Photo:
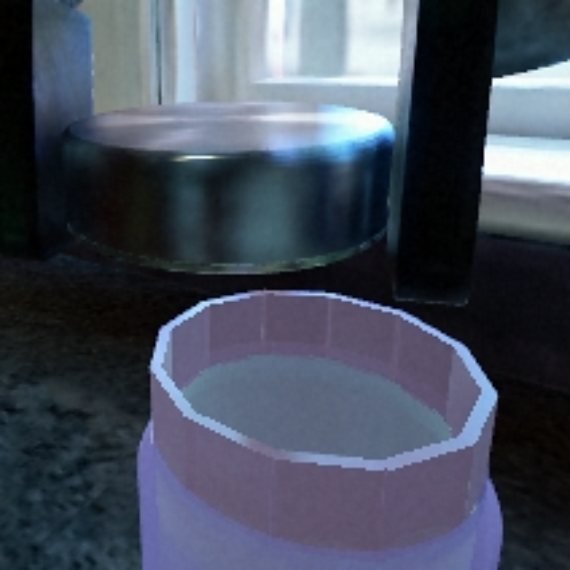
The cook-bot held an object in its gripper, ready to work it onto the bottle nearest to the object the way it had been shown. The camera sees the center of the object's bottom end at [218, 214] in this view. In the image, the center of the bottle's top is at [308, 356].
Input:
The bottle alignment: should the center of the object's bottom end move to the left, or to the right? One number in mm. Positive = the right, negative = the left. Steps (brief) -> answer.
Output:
Bottom at [218, 214], bottle at [308, 356]
Gap along the axis ≈ 12.7 mm
Pushed straight on, it lands at [218, 294]
Its miss has a component of 89.7 px to the left
Scale that way ≈ 7.54 px/mm
Offset = 89.7 / 7.54 = 11.9 mm
Answer: 11.9
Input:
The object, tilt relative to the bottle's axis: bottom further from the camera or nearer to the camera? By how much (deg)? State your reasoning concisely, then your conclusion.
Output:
If it were straight, the object would be seen about 72° from end-on
It's seen about 72° from end-on
Its back end leans 72 - 72 = 0°
Answer: 0°
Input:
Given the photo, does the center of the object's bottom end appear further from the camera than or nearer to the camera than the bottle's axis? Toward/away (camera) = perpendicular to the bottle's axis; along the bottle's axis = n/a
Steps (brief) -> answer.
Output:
Bottom at [218, 214], bottle at [308, 356]
Gap along the axis ≈ 12.7 mm
Pushed straight on, it lands at [218, 294]
Its miss has a component of 55.7 px further from the camera
Scale that way ≈ 3.45 px/mm
Offset = 55.7 / 3.45 = 16.1 mm
Answer: Further
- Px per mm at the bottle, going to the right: 8.7
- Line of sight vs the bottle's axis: 60°
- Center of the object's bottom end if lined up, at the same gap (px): [312, 259]
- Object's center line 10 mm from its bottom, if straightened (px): [218, 147]
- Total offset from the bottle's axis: 20.1 mm
